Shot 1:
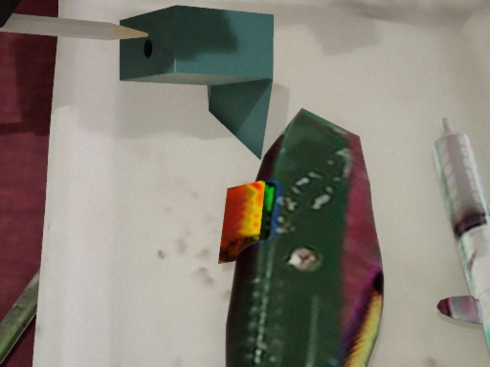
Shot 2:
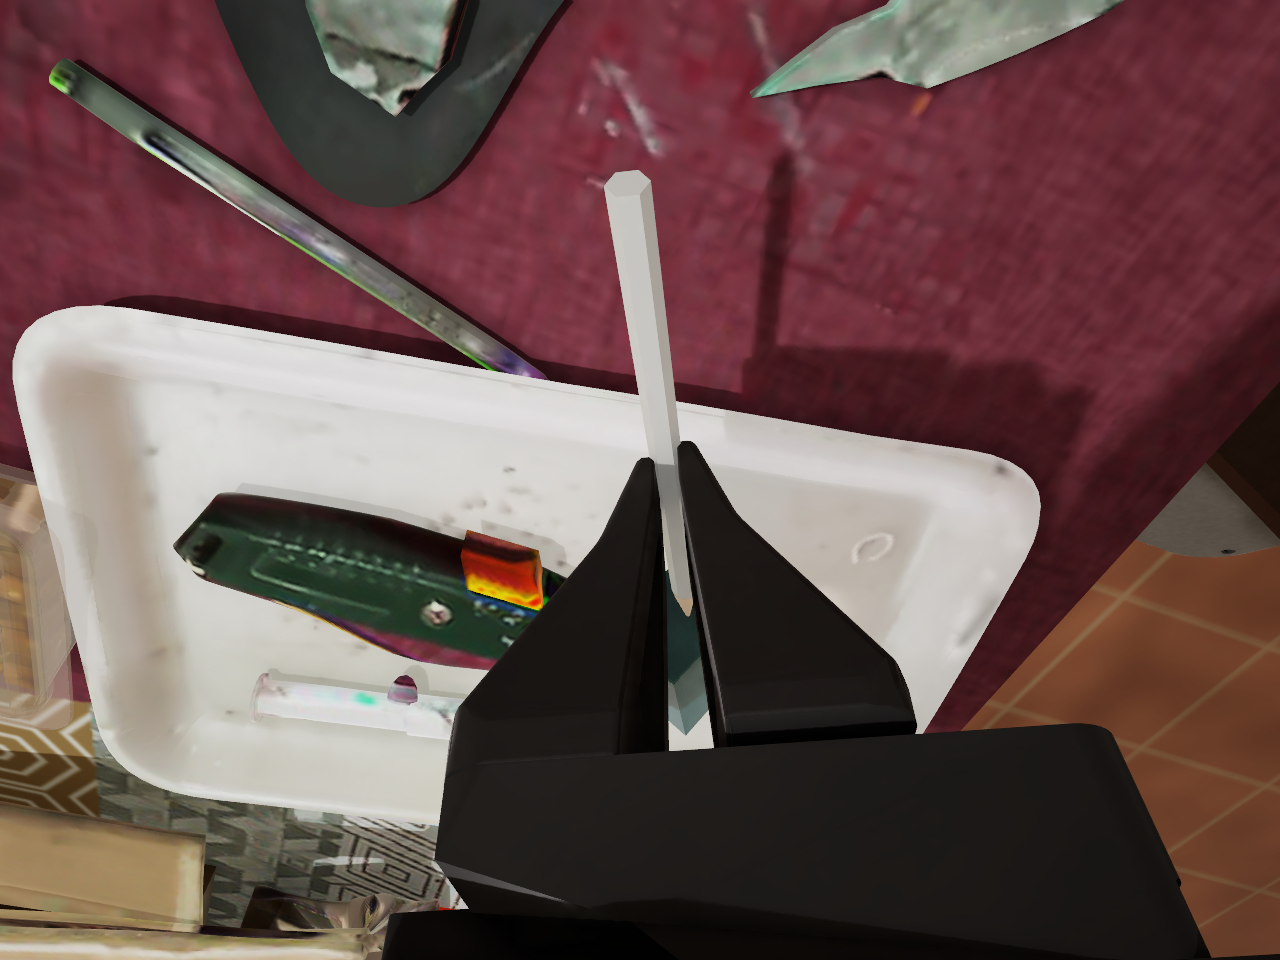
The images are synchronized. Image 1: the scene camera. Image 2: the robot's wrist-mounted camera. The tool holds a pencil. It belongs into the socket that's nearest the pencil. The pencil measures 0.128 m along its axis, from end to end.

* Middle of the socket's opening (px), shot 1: (148, 48)
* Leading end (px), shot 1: (147, 34)
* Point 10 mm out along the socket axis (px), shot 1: (122, 46)
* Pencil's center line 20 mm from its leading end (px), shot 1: (94, 30)
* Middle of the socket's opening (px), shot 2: (688, 597)
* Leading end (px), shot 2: (687, 614)
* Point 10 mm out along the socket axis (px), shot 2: (685, 579)
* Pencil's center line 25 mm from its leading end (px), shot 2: (681, 567)
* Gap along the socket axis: 0.25 cm
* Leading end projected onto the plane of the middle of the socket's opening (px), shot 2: (688, 618)
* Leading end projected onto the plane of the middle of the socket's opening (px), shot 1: (153, 35)
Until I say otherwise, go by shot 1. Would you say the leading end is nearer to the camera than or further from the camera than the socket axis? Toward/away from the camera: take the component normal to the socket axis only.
Nearer
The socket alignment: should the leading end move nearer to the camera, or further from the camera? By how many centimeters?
0.40 cm further
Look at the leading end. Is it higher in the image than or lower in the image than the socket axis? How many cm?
0.48 cm higher
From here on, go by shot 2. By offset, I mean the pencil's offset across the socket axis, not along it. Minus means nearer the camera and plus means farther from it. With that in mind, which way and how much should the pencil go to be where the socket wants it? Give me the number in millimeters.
+6.2 mm
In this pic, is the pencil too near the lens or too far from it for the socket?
Too near
